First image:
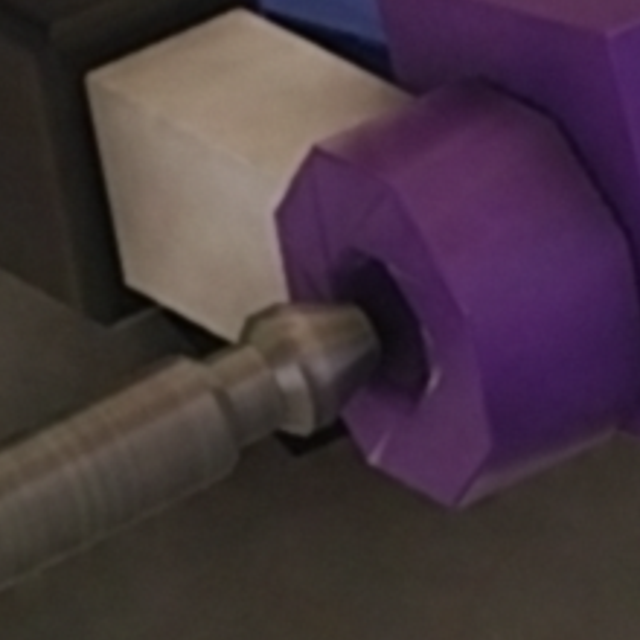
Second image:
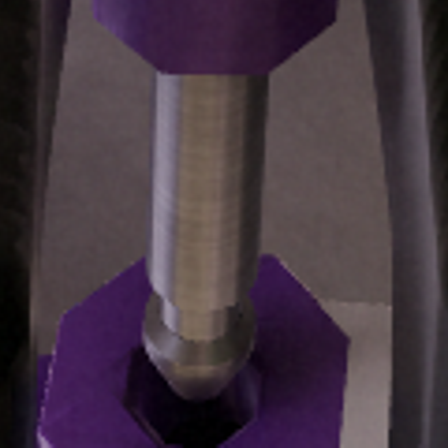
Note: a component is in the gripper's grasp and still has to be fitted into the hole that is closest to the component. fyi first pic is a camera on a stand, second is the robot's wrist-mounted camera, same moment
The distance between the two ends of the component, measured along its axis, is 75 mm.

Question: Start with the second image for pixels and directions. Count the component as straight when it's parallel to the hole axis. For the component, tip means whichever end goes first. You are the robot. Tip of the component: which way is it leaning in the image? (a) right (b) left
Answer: b
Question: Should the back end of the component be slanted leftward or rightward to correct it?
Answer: It should be slanted leftward.
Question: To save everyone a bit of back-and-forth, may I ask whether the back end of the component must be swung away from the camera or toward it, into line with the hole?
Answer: Toward
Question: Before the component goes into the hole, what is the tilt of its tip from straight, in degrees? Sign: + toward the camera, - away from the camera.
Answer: +2°
